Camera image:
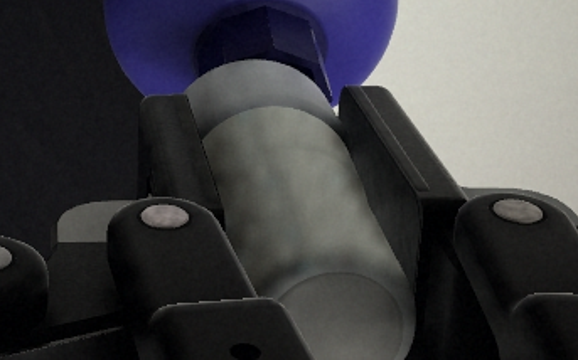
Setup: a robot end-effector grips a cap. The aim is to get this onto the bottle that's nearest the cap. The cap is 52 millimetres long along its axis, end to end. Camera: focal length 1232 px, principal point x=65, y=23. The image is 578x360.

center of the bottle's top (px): x=267, y=99
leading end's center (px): x=248, y=138
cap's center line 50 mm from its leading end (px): x=330, y=327
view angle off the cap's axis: 26°
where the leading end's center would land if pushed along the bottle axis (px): x=241, y=92
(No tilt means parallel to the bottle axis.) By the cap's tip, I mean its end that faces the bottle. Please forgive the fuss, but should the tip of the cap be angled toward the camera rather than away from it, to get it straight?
Yes
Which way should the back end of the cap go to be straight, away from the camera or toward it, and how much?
Away from the camera, 18 degrees.
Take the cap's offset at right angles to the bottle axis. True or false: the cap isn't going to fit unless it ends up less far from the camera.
False
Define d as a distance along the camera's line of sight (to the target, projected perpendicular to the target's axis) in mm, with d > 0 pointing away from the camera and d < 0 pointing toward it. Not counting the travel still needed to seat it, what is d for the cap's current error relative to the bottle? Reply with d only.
-2.3
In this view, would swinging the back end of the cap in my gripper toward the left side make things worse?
No
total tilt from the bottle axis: 19°
